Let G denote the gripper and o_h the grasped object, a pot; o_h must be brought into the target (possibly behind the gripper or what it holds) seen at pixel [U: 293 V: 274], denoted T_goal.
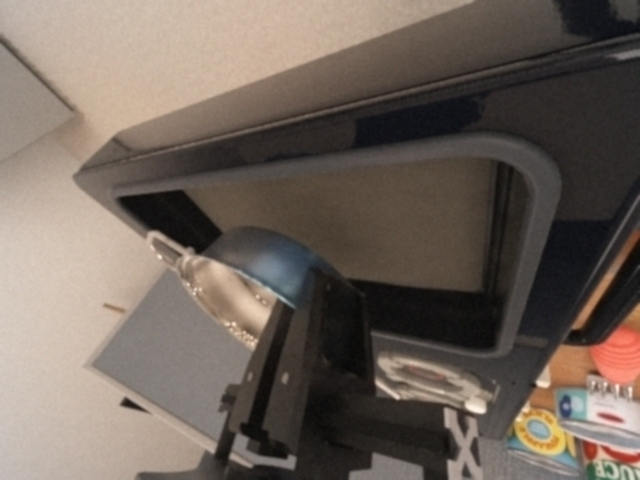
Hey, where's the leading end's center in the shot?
(292, 286)

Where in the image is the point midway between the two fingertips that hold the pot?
(326, 283)

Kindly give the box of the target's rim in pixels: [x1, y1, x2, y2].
[105, 147, 546, 358]

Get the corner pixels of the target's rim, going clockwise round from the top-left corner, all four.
(105, 197), (546, 147), (496, 358), (236, 303)

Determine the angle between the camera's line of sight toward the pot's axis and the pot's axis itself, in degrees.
66°

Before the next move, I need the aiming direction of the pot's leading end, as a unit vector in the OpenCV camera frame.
[0.48, -0.66, 0.59]

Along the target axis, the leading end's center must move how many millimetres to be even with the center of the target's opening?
10.5 mm

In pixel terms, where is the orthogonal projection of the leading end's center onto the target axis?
(286, 290)

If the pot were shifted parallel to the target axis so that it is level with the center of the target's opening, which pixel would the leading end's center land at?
(299, 271)

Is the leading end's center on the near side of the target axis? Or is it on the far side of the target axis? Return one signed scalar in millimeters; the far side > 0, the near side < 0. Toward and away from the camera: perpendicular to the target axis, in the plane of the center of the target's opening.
-8.1

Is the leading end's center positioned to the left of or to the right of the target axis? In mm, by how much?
right, 2.0 mm

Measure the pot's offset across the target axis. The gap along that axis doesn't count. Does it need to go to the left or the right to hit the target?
left

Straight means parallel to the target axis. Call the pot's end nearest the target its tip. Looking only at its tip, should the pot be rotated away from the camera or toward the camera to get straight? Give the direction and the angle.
Toward the camera, 4°
